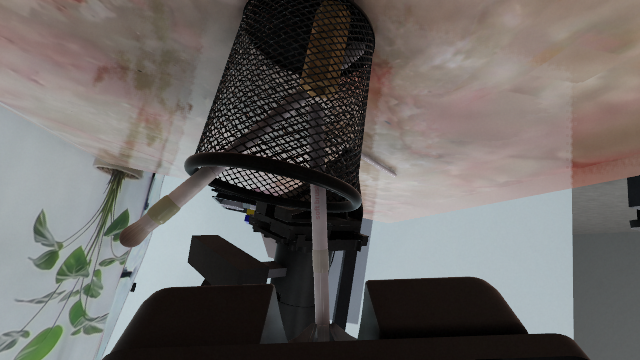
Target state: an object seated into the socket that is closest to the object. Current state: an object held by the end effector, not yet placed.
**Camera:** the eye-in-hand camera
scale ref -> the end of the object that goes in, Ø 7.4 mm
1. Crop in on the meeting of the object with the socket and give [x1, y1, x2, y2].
[260, 60, 370, 170]
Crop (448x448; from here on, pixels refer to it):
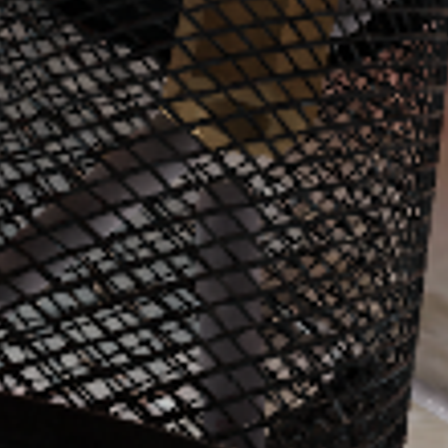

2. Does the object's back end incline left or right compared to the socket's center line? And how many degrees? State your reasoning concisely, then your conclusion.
Leading end at (225, 180)
20 mm back along its center line: (231, 354)
If it were straight, that would be at (192, 341)
The difference has a component of 41.7 px right
At about 8.83 px/mm, that's 41.7 / 8.83 = 4.7 mm
Its back end leans asin(4.7 / 20) = 14° that way, so its leading end points left
Answer: Right, 14 deg

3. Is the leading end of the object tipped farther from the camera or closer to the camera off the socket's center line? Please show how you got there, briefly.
If it were straight, the object would be seen about 63° from end-on
It's seen about 77° from end-on
Its back end leans 77 - 63 = 14° farther from the camera, so its leading end points closer to the camera
Answer: Closer

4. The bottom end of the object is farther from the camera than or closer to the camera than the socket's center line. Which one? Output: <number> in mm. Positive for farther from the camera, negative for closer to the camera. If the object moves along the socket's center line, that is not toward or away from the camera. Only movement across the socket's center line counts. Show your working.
Leading end at (225, 180), socket at (235, 119)
Gap along the axis ≈ 8.9 mm
Pushed straight in, it lands at (240, 112)
Its miss has a component of 7.8 px closer to the camera
Scale that way ≈ 4.4 px/mm
Offset = 7.8 / 4.4 = 1.8 mm
Answer: -1.8

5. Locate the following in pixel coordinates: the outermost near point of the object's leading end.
(228, 174)

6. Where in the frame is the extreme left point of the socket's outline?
(200, 111)

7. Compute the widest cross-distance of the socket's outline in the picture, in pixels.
72 px

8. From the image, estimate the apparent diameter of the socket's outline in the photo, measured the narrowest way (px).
37 px

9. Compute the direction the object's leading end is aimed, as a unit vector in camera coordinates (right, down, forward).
[-0.03, -1.00, -0.02]
